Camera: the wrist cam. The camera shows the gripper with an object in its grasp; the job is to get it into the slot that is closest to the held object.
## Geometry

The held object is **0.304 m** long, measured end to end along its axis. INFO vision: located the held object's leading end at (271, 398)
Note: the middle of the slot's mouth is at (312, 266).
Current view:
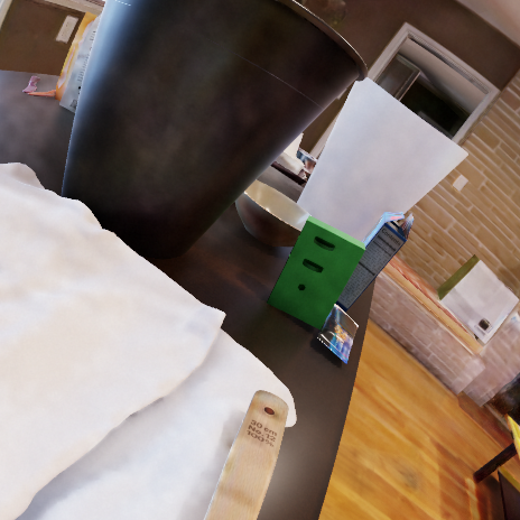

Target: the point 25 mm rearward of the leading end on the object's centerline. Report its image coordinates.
(264, 419)

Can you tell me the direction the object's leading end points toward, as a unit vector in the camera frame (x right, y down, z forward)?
[0.22, -0.38, 0.90]

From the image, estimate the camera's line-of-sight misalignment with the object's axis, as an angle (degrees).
29

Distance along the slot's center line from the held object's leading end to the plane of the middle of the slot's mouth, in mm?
Can't tell exactly at this size: roughly 205 to 252 mm. A closer look would settle it.

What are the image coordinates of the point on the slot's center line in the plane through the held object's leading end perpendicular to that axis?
(273, 391)

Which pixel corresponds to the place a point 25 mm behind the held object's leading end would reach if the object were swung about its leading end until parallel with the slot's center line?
(263, 424)

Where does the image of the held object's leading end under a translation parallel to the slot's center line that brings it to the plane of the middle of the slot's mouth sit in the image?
(311, 270)

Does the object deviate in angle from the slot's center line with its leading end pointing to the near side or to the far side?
far side

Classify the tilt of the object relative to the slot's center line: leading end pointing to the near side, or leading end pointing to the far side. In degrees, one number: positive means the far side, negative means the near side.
8

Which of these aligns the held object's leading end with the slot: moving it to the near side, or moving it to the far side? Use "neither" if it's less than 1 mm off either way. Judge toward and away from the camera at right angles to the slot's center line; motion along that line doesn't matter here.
near side

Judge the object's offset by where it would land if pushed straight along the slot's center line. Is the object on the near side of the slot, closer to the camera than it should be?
No
